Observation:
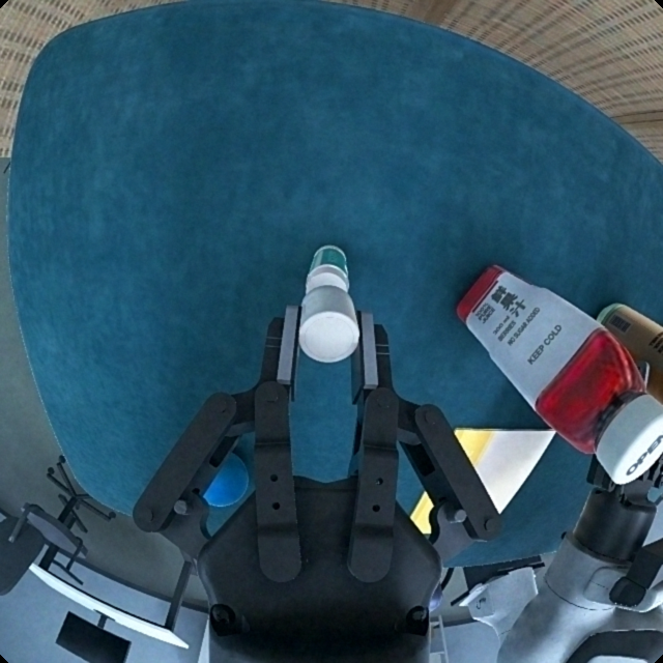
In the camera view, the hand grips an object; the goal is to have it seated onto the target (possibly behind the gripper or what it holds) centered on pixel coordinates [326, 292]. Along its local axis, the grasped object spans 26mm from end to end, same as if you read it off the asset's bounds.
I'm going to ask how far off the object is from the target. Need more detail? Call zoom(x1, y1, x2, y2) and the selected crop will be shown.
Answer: zoom(250, 260, 380, 390)
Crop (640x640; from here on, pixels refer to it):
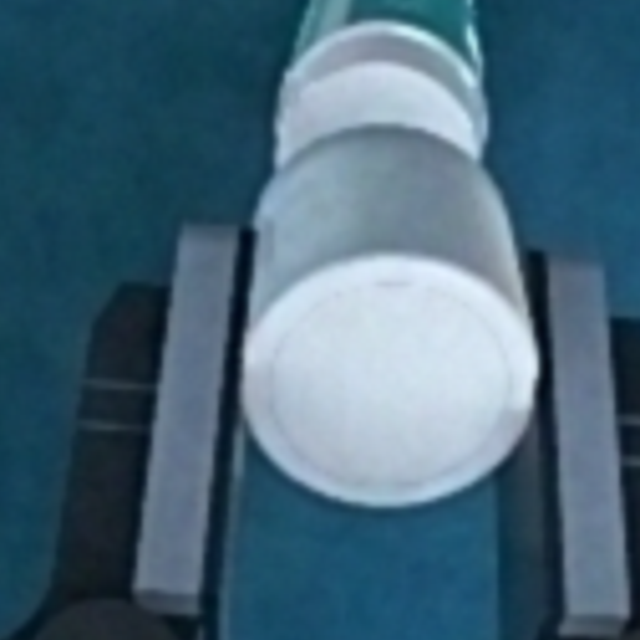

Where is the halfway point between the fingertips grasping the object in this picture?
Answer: (382, 354)

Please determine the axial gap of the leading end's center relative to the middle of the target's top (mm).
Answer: 17.7 mm

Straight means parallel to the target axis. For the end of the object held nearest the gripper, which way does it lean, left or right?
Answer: right

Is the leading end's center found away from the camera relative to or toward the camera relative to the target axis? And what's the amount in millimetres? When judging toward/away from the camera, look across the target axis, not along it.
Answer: away, 2.4 mm

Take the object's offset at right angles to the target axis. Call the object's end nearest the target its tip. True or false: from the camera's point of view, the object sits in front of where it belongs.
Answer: False

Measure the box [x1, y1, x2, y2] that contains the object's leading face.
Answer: [251, 122, 508, 351]

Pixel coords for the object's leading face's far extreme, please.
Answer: (367, 351)

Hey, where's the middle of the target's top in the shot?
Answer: (377, 162)

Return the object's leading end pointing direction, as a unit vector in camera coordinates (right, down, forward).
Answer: [-0.04, -0.53, 0.84]

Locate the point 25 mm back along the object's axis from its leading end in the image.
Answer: (389, 383)

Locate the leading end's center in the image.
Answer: (380, 241)

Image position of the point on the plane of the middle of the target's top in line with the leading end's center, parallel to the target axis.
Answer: (385, 184)

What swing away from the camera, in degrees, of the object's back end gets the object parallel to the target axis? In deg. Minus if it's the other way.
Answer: -8

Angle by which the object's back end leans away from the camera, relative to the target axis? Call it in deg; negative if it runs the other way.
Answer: 8

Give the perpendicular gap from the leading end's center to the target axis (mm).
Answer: 2.6 mm
